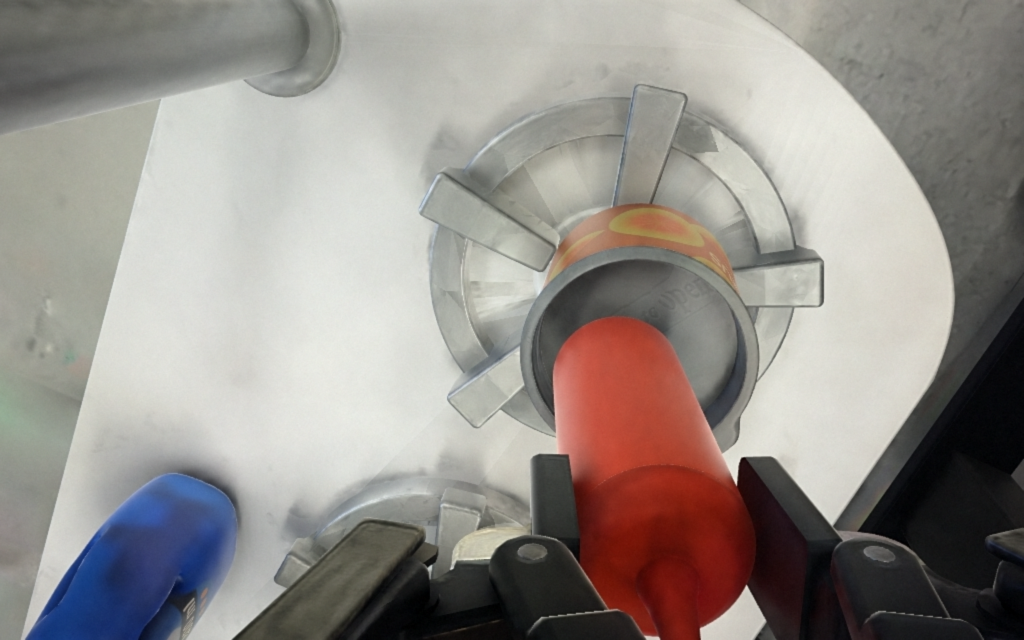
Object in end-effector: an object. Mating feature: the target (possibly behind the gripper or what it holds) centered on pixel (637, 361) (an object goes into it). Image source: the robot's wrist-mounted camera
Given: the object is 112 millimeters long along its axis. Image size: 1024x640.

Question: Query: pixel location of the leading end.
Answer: (615, 374)
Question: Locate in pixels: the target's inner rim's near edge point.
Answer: (637, 259)
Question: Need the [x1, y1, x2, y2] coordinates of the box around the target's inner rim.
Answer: [533, 260, 744, 453]
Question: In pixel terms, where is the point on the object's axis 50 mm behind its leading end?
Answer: (637, 462)
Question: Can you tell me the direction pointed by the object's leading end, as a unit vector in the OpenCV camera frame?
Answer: [0.02, -0.32, 0.95]
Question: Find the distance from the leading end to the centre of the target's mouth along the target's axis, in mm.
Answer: 6.3 mm
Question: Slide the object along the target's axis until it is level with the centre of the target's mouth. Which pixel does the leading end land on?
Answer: (615, 364)
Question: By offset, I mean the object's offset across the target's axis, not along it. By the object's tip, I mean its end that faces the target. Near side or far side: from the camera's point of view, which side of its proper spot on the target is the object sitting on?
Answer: Far side
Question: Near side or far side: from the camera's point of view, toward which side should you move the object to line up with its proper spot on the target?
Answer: Near side
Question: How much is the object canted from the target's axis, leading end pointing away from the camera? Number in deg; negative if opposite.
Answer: 1
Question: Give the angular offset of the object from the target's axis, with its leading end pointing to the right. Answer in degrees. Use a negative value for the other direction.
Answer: -6
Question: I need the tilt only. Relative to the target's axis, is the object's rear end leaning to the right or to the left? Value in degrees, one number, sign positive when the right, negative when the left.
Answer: 6
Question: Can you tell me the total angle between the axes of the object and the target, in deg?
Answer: 6°
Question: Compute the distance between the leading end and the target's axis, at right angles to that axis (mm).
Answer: 6.1 mm
